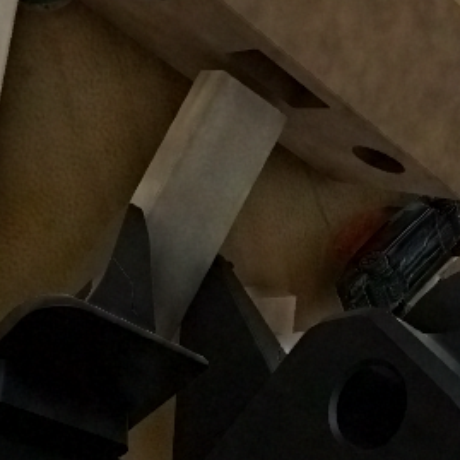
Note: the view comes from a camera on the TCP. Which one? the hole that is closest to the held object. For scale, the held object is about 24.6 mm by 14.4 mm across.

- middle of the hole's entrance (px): (277, 81)
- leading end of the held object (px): (244, 94)
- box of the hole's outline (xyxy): [222, 48, 332, 108]
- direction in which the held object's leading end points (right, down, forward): [0.47, -0.88, 0.05]
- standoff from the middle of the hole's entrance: 0.0031 m
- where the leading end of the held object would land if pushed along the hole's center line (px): (249, 84)
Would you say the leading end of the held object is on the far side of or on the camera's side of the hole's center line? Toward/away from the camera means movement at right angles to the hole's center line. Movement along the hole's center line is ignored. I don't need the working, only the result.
far side
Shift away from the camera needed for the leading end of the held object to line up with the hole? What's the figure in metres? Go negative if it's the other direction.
-0.0126
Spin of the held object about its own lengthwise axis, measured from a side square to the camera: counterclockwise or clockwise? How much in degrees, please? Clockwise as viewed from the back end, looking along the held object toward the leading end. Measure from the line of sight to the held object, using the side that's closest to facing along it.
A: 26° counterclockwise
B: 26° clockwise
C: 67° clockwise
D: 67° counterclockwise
B
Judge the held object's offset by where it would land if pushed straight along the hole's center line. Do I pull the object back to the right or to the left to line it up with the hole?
right
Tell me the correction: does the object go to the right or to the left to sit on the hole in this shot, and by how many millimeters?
To the right, 6.1 millimeters
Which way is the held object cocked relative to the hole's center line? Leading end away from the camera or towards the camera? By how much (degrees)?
3° towards
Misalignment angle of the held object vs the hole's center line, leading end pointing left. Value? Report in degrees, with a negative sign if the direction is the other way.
-1
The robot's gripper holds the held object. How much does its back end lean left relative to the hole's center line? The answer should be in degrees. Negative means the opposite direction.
+1
